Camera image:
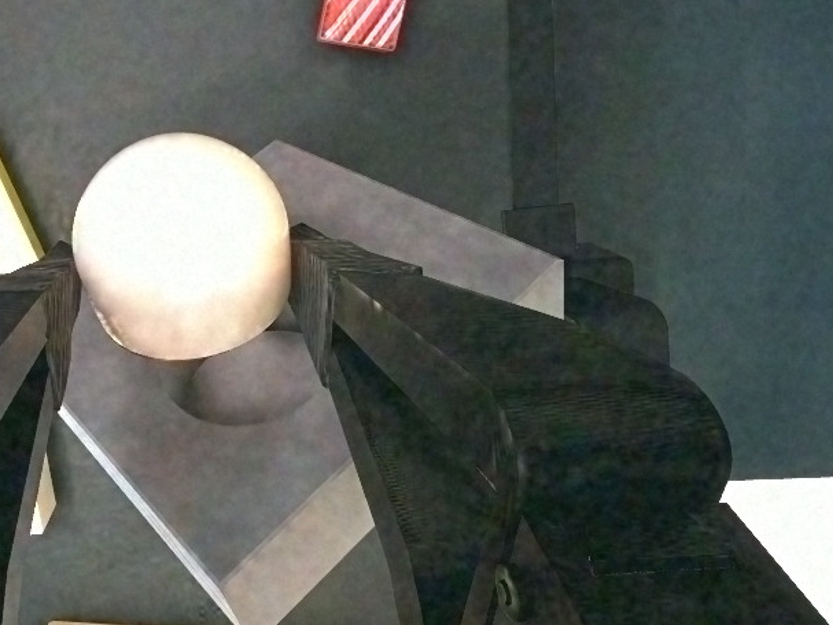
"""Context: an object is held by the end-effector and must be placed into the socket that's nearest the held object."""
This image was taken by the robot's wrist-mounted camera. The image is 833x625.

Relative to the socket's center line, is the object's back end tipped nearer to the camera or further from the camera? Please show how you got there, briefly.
If it were straight, the object would be seen about 47° from end-on
It's seen about 49° from end-on
Its back end leans 49 - 47 = 2° further from the camera, so its leading end points nearer to the camera
Answer: Further

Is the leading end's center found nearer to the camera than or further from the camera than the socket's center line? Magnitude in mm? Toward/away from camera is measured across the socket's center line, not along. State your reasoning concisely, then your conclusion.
Leading end at [193, 292], socket at [246, 345]
Gap along the axis ≈ 29.4 mm
Pushed straight in, it lands at [232, 386]
Its miss has a component of 33.3 px nearer to the camera
Scale that way ≈ 3.62 px/mm
Offset = 33.3 / 3.62 = 9.2 mm
Answer: Nearer, 9.2 mm

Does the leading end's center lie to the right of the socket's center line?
No

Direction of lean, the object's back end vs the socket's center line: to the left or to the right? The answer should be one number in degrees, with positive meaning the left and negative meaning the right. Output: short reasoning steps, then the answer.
Leading end at [193, 292]
30 mm back along its center line: [161, 158]
If it were straight, that would be at [141, 169]
The difference has a component of 22.6 px to the right
At about 5.99 px/mm, that's 22.6 / 5.99 = 3.8 mm
Its back end leans asin(3.8 / 30) = 7° that way, so its leading end points to the left
Answer: -7
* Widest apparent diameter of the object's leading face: 195 px
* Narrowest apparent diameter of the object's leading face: 128 px
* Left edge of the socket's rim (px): [160, 379]
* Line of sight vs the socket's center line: 42°
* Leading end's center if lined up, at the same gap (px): [210, 251]
